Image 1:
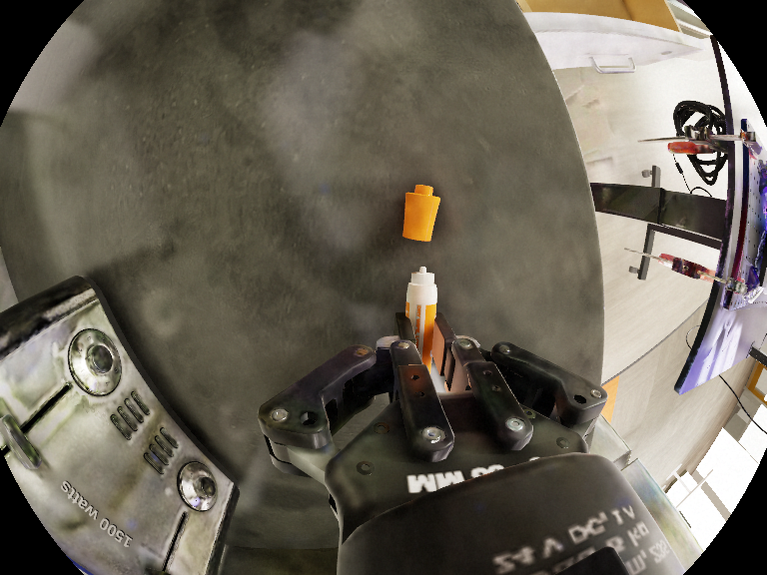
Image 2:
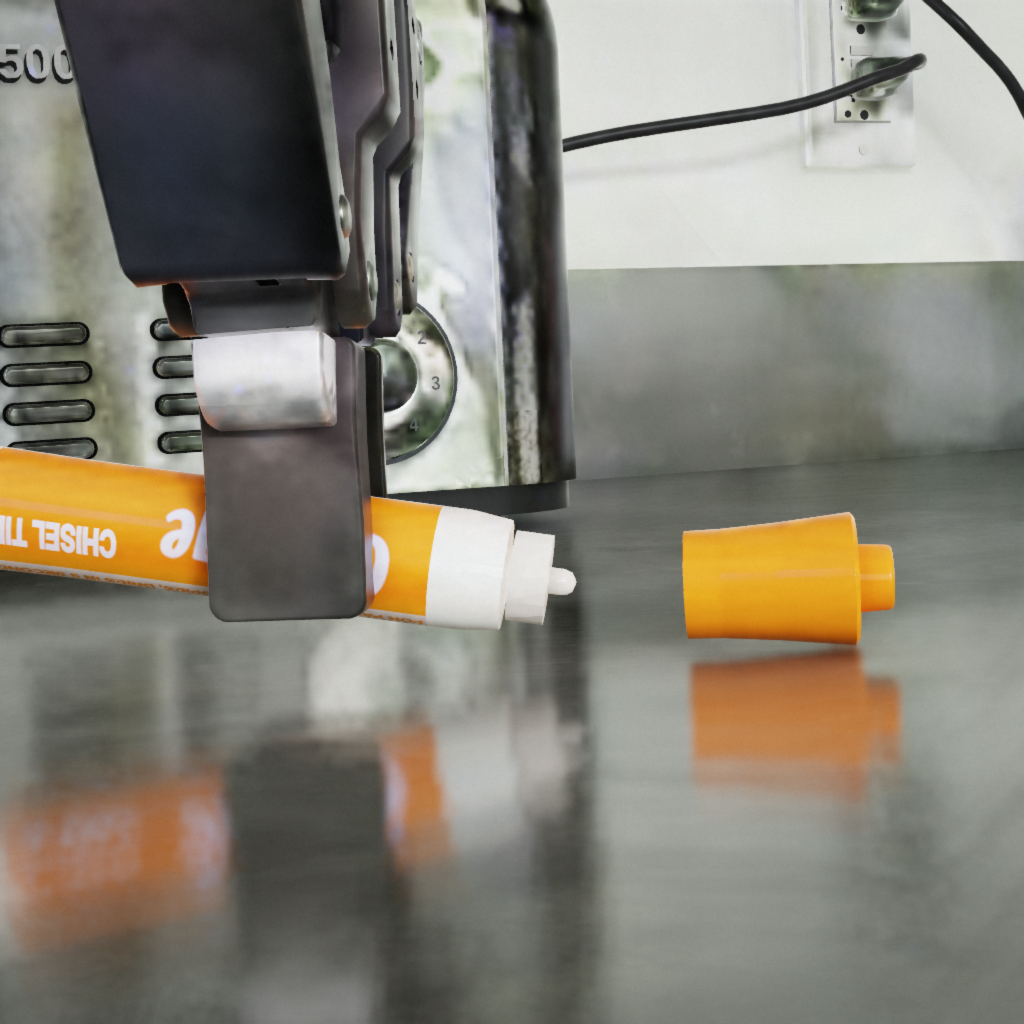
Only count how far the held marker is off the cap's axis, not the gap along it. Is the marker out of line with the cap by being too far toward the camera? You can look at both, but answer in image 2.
Yes
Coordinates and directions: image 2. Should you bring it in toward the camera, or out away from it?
Out away from it
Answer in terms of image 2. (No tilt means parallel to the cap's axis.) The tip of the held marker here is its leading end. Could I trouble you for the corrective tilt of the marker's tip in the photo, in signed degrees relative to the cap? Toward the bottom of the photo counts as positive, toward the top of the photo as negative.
-10°
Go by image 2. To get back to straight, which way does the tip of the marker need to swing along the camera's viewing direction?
Toward the camera
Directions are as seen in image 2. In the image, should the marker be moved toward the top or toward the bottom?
Bottom
